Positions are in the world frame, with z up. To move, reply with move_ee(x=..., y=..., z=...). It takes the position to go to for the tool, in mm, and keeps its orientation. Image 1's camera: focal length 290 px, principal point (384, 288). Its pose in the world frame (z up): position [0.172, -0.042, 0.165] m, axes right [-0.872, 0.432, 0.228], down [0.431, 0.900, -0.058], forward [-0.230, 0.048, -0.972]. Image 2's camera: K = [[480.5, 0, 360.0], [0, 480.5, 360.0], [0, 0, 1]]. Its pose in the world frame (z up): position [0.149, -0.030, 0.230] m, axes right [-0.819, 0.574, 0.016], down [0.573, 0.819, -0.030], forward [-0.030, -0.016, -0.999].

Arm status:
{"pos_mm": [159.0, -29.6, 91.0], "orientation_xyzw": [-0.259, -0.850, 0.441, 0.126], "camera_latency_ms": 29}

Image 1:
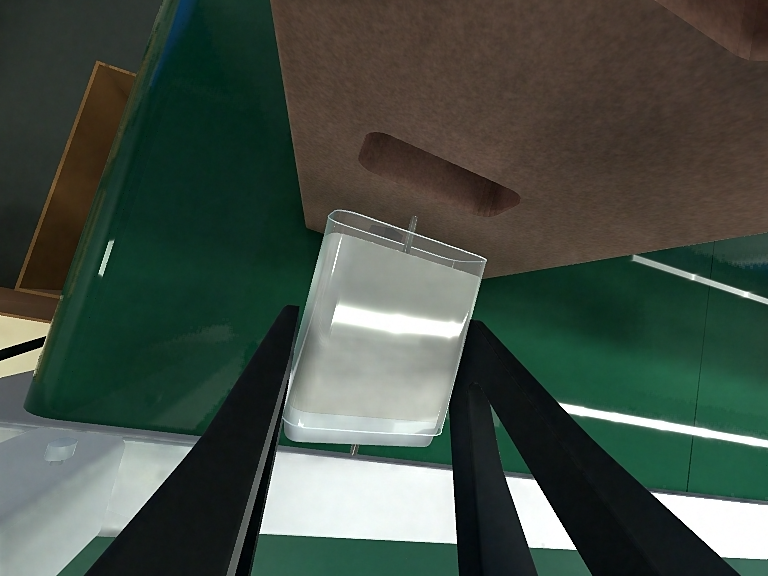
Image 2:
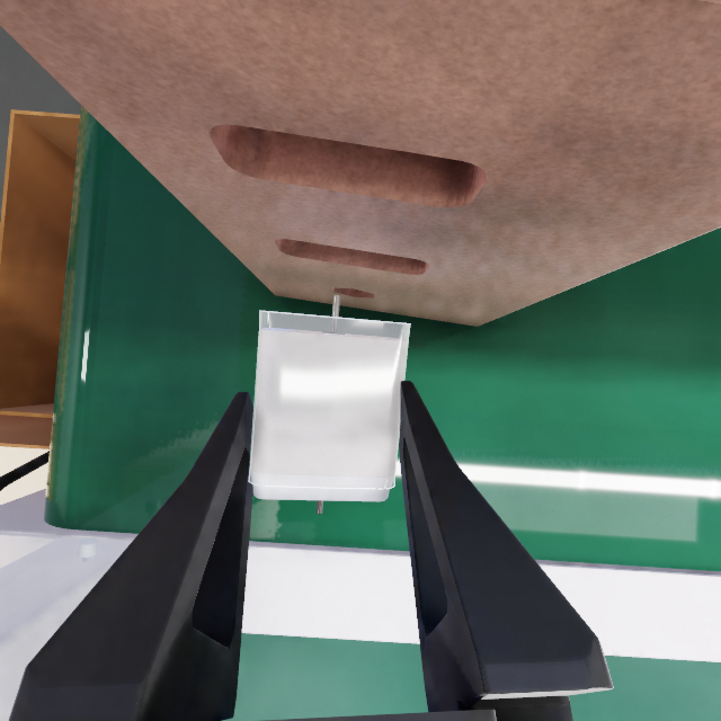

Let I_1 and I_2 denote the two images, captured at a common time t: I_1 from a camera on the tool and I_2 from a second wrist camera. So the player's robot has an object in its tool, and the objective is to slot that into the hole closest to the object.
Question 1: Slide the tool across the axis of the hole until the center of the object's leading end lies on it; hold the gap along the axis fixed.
move_ee(x=157.1, y=-27.7, z=92.2)
